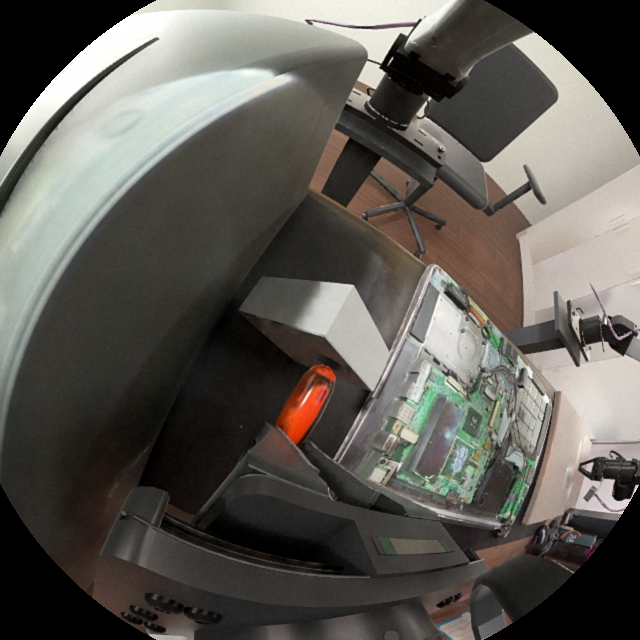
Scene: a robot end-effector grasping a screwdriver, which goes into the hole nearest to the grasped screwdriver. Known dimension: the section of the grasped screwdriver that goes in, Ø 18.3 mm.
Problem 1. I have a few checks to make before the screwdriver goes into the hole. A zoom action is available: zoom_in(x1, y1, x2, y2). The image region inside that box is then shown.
zoom_in(260, 330, 390, 460)
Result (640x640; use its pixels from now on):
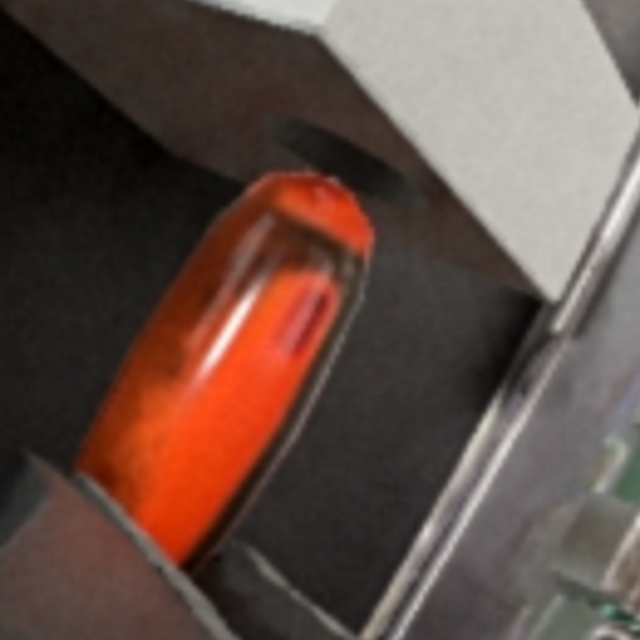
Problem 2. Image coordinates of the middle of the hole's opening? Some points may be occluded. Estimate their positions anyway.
(343, 162)
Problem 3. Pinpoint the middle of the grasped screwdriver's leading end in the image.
(330, 184)
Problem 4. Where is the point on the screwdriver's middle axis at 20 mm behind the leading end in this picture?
(239, 347)
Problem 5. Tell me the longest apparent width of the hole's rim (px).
189
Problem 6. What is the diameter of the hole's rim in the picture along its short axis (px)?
41
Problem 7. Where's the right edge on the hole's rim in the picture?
(427, 207)
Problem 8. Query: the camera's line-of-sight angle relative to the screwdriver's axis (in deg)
79
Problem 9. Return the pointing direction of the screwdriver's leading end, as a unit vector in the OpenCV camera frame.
[0.48, -0.81, 0.33]
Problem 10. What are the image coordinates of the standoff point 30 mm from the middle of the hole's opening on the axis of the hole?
(203, 411)
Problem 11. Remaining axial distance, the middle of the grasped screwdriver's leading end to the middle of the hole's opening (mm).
2.3 mm
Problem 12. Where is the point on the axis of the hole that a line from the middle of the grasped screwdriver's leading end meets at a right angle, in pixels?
(332, 181)
